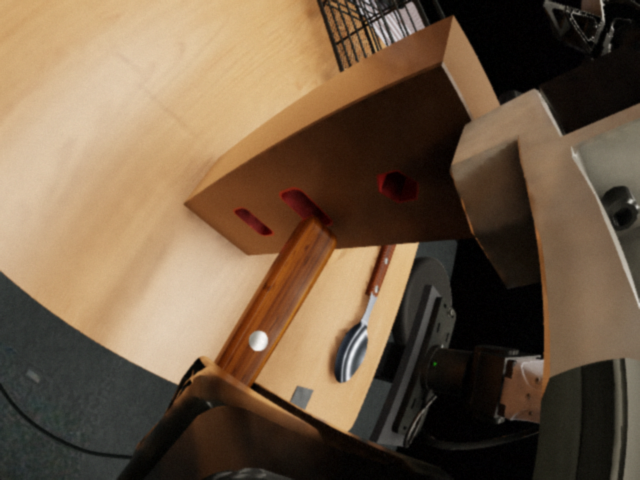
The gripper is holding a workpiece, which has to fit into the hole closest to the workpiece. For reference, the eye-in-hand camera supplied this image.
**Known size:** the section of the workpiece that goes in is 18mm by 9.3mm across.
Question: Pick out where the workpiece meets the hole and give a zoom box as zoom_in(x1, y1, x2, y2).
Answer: zoom_in(200, 130, 470, 400)
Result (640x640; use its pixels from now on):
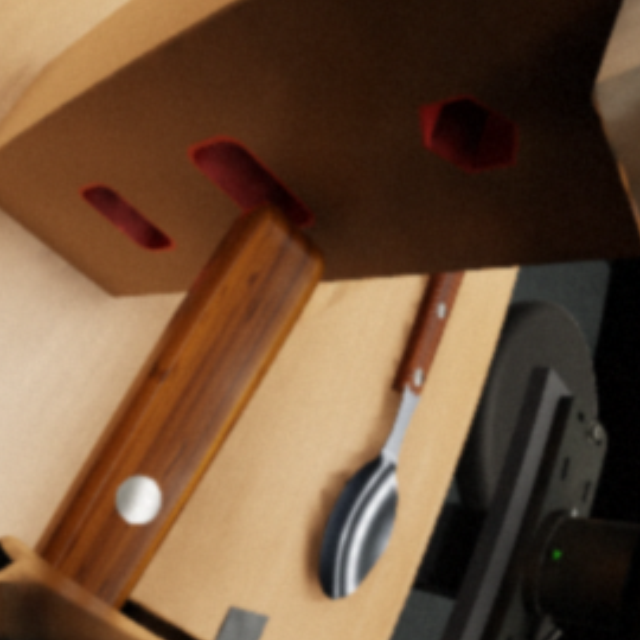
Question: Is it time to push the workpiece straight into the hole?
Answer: Not yet. Tilt the workpiece's rear end 4.3° to the right and 3.5° further from the camera, pivoting on its leading end. Roll it 9.7° clockwise, as seen from its rear end. Shift the workpiece 10 mm to the left and 2 mm nearer to the camera. Then slide it straight in.
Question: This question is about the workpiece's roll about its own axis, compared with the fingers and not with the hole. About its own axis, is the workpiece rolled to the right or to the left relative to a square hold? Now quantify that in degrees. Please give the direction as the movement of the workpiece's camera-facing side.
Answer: Right, 0.6°
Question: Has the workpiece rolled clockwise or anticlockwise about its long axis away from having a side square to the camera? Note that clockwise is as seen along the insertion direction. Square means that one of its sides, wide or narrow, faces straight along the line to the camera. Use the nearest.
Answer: Clockwise
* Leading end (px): (291, 227)
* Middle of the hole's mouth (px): (251, 187)
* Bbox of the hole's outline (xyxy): [184, 136, 318, 230]
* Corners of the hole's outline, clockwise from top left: (184, 153), (232, 136), (318, 221), (266, 230)
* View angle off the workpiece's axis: 57.9°
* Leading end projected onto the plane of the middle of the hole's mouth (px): (297, 216)
